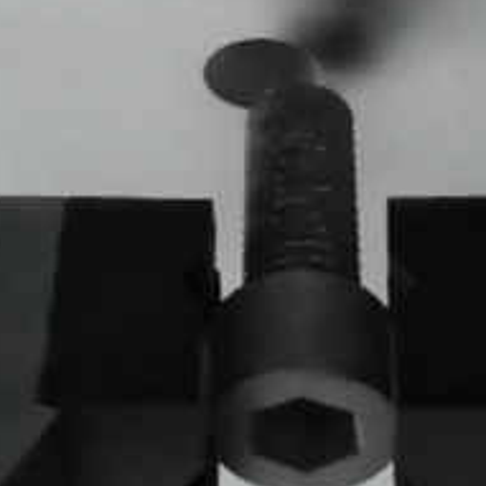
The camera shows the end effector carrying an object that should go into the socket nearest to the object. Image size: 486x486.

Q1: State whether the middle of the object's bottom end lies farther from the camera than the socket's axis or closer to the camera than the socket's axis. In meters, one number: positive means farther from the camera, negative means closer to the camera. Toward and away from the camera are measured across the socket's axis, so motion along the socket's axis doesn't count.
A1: 0.000
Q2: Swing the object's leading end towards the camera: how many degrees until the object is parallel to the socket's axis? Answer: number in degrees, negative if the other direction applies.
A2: +10
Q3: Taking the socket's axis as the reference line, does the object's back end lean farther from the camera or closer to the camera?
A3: Closer
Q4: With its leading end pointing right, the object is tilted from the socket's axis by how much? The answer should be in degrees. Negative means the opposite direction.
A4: -1
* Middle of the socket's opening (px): [262, 76]
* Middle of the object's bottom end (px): [299, 118]
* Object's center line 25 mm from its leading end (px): [303, 392]
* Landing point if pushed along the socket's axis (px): [299, 76]
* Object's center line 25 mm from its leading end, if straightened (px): [299, 431]
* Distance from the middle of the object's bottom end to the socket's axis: 0.003 m
